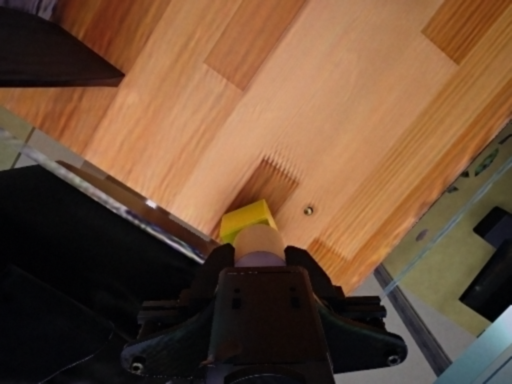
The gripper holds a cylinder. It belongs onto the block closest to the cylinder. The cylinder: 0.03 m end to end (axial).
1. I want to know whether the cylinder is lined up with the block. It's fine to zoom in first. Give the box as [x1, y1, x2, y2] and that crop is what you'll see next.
[180, 180, 320, 320]
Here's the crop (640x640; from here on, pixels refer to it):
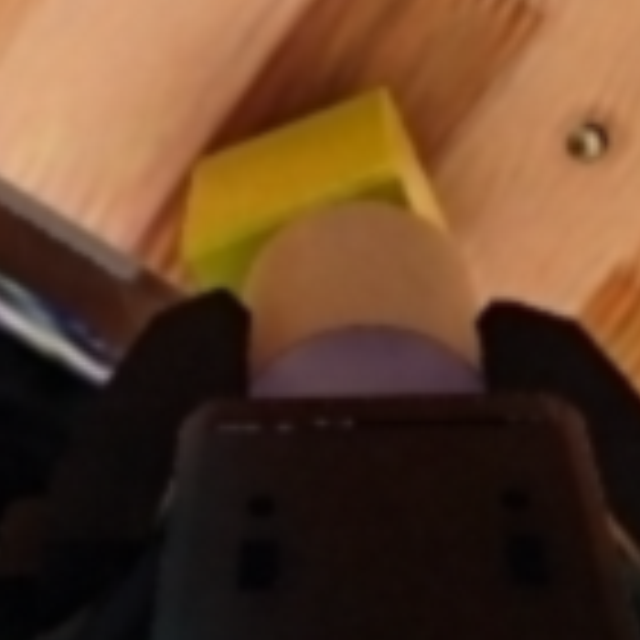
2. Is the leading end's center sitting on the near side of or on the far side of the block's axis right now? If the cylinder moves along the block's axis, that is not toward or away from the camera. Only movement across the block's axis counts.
near side
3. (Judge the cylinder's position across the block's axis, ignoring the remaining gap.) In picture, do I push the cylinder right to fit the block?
No
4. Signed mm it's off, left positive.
-4.0 mm
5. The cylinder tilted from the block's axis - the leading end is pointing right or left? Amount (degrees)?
1 deg right
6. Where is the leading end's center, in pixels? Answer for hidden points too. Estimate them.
(360, 306)
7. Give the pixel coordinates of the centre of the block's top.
(328, 300)
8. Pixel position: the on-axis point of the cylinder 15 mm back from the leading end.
(363, 370)
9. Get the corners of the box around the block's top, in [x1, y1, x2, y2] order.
[177, 164, 476, 429]
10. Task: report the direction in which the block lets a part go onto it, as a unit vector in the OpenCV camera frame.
[-0.02, -0.32, 0.95]
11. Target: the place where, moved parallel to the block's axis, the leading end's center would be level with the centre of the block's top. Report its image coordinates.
(359, 284)
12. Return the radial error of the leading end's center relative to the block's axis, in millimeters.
4.5
